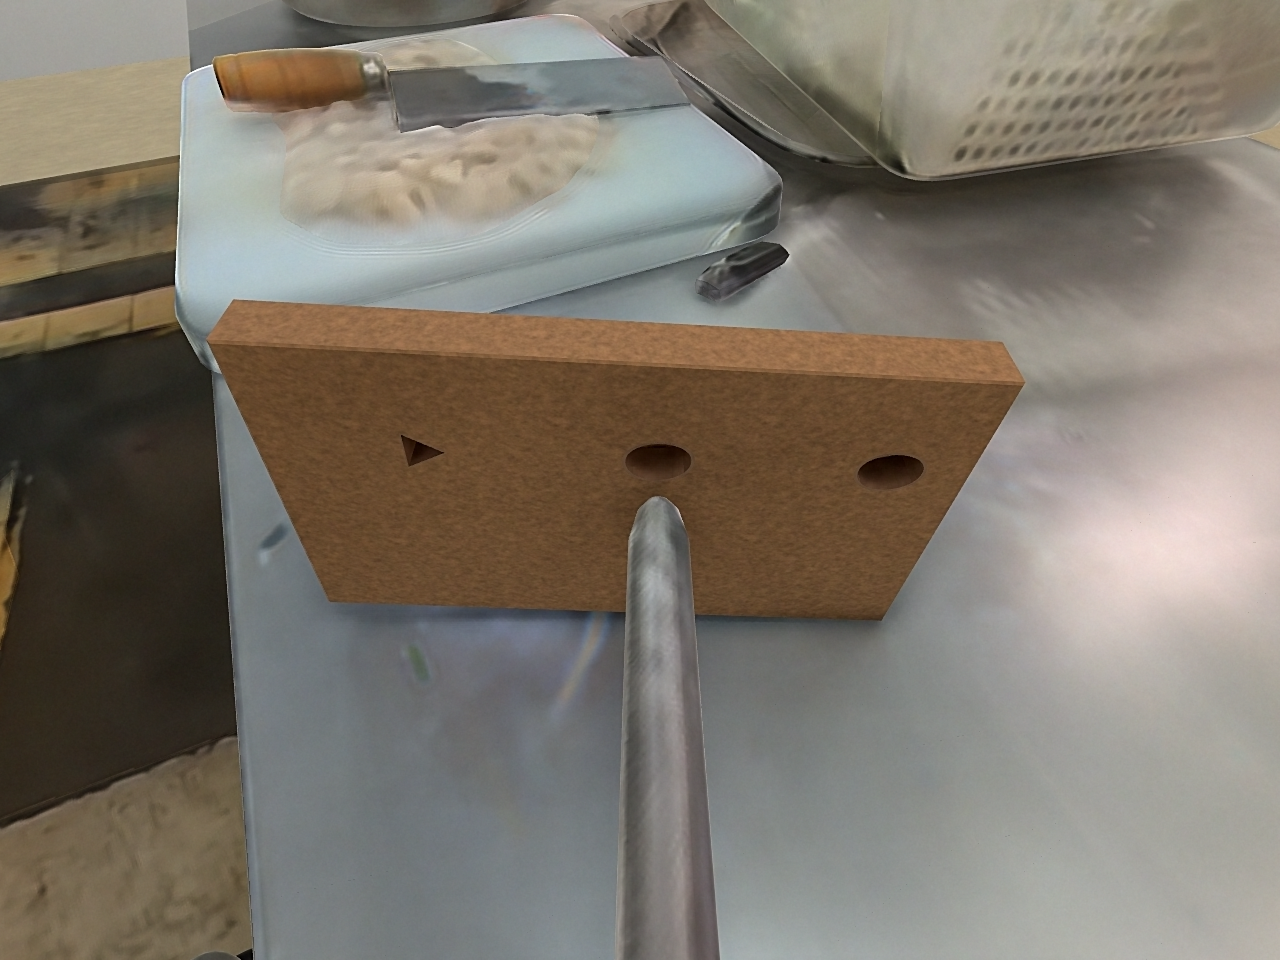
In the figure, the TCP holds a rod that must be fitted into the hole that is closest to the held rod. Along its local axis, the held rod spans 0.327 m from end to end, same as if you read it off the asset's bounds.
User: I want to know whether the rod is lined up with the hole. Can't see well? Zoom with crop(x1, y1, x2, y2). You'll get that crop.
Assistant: crop(550, 360, 900, 710)
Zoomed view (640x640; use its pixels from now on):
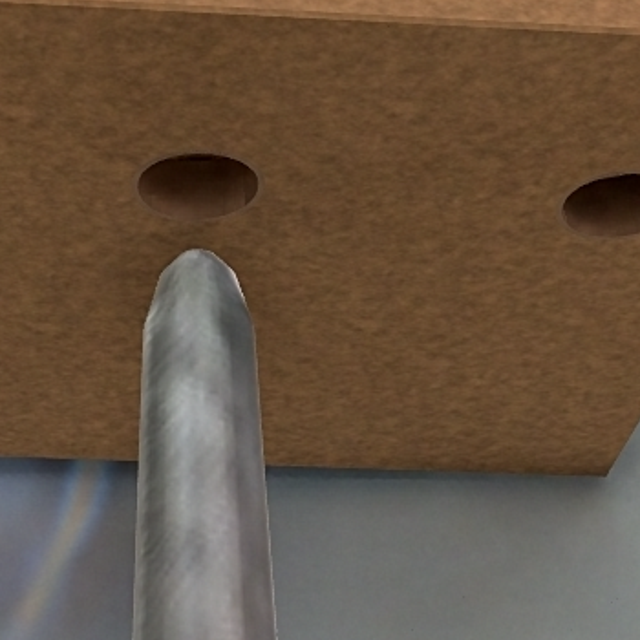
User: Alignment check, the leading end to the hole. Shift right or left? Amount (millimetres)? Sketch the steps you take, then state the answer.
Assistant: Leading end at [197, 260], hole at [197, 187]
Gap along the axis ≈ 13.6 mm
Pushed straight in, it lands at [195, 189]
Its miss has a component of 2.3 px left
Scale that way ≈ 6.83 px/mm
Offset = 2.3 / 6.83 = 0.3 mm
=> Right, 0.3 mm
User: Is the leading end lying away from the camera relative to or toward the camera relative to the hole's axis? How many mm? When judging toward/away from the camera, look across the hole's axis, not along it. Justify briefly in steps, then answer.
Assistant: Leading end at [197, 260], hole at [197, 187]
Gap along the axis ≈ 13.6 mm
Pushed straight in, it lands at [195, 189]
Its miss has a component of 2.5 px away from the camera
Scale that way ≈ 4.74 px/mm
Offset = 2.5 / 4.74 = 0.5 mm
=> Away, 0.5 mm
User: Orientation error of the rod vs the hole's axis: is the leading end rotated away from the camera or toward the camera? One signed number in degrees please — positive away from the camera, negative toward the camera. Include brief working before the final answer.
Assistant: Leading end at [197, 260]
50 mm back along its center line: [206, 567]
If it were straight, that would be at [206, 595]
The difference has a component of 25.3 px toward the camera
At about 4.2 px/mm, that's 25.3 / 4.2 = 6.0 mm
Its back end leans asin(6.0 / 50) = 7° that way, so its leading end points away from the camera
=> 7
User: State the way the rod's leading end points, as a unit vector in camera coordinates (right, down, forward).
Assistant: [0.00, -0.65, 0.76]
